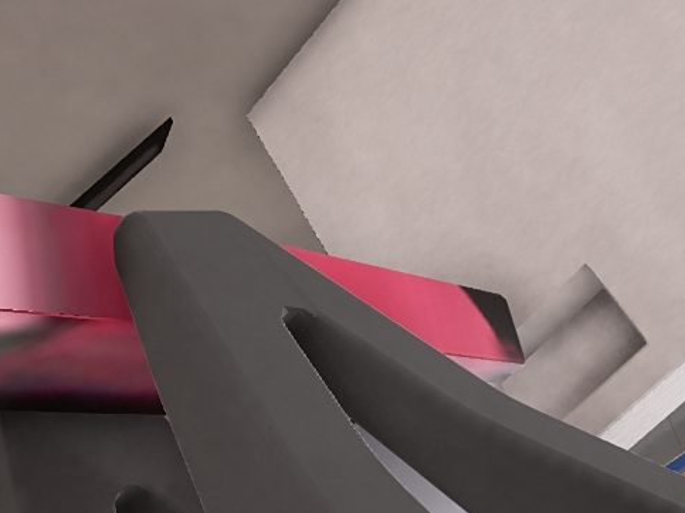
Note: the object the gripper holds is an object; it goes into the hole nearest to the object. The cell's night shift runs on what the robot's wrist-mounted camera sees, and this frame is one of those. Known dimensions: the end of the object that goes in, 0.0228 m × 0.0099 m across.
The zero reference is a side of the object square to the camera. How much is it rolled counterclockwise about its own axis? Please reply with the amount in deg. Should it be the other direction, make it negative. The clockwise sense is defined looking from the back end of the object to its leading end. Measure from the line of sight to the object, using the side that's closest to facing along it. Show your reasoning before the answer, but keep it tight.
Across its leading end, its midline runs from [447, 327] to [466, 394]
Square to the camera, that would run from [459, 324] to [453, 396]
So it's rolled about 26° counterclockwise
Answer: 26
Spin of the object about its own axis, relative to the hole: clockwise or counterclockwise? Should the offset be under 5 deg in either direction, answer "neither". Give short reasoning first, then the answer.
Across its leading end, its midline runs from [447, 327] to [466, 394]
Matched to the hole, that would run from [439, 332] to [474, 389]
So it's rolled about 18° clockwise
Answer: Clockwise
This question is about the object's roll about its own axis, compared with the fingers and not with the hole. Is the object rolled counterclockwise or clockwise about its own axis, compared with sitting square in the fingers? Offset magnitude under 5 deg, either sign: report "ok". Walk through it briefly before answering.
Across its leading end, its midline runs from [447, 327] to [466, 394]
Square in the fingers, that would run from [438, 333] to [474, 388]
So it's rolled about 19° clockwise
Answer: Clockwise
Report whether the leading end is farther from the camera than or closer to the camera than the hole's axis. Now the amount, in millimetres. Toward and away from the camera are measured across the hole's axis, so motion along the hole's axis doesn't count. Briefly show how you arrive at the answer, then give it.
Leading end at [456, 360], hole at [549, 363]
Gap along the axis ≈ 18.1 mm
Pushed straight in, it lands at [525, 366]
Its miss has a component of 24.3 px farther from the camera
Scale that way ≈ 5.7 px/mm
Offset = 24.3 / 5.7 = 4.3 mm
Answer: 4.3 mm farther
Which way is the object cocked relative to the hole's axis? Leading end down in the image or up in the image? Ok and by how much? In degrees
0 deg
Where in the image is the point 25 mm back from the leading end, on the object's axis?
[335, 348]
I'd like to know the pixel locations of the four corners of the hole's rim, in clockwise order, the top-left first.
[462, 382], [586, 261], [648, 342], [513, 464]
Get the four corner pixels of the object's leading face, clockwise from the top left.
[387, 356], [511, 296], [532, 365], [404, 422]
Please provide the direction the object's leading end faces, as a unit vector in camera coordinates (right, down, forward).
[0.58, 0.18, 0.79]
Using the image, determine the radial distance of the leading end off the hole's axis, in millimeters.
4.3
